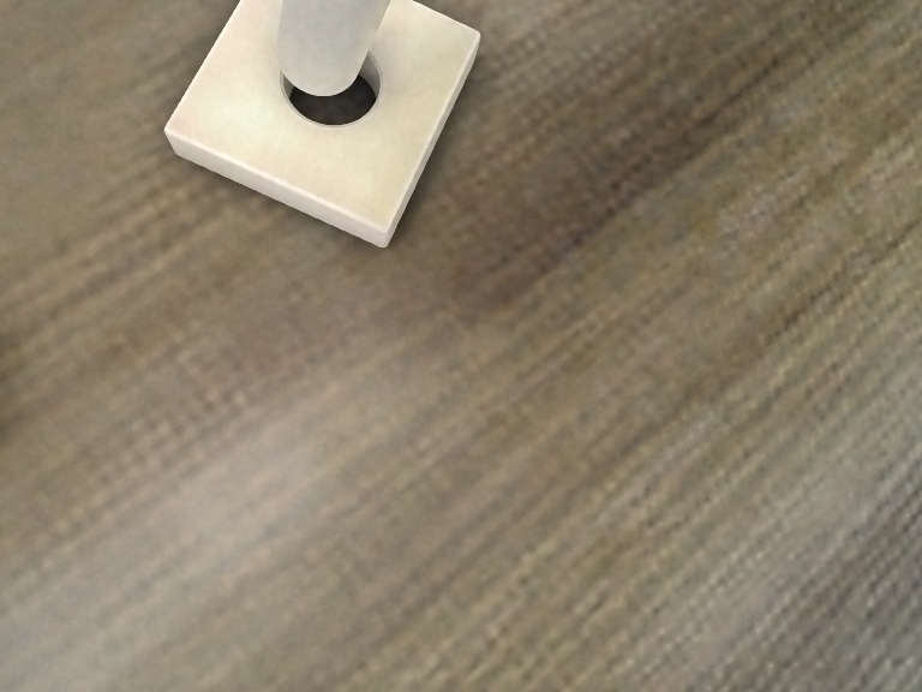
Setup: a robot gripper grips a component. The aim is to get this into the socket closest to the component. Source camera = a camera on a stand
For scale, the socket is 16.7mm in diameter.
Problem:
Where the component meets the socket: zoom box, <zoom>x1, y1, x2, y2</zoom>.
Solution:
<zoom>200, 0, 390, 190</zoom>
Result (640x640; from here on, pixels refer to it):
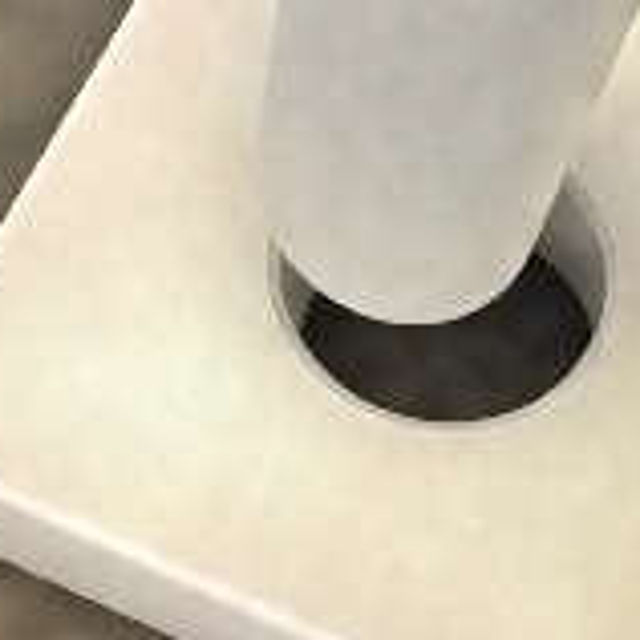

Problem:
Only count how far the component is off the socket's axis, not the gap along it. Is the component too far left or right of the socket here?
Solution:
left

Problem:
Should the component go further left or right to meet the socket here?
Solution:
right

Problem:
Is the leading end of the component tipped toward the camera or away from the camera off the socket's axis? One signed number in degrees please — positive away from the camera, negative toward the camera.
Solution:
11

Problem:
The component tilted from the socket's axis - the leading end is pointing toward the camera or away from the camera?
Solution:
away

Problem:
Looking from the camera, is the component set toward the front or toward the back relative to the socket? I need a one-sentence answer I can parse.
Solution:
It is set toward the back.

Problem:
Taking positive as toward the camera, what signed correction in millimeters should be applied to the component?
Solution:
+2.0 mm

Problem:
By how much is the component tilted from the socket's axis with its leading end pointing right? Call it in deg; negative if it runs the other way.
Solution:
-9
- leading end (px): (399, 184)
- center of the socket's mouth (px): (444, 271)
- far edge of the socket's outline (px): (434, 128)
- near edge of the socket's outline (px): (455, 418)
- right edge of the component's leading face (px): (540, 192)
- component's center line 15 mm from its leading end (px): (438, 54)
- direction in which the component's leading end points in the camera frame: [-0.31, 0.01, 0.95]
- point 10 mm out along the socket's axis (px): (438, 160)
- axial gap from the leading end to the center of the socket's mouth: 4.9 mm
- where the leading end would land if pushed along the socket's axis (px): (404, 238)
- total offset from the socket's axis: 2.9 mm
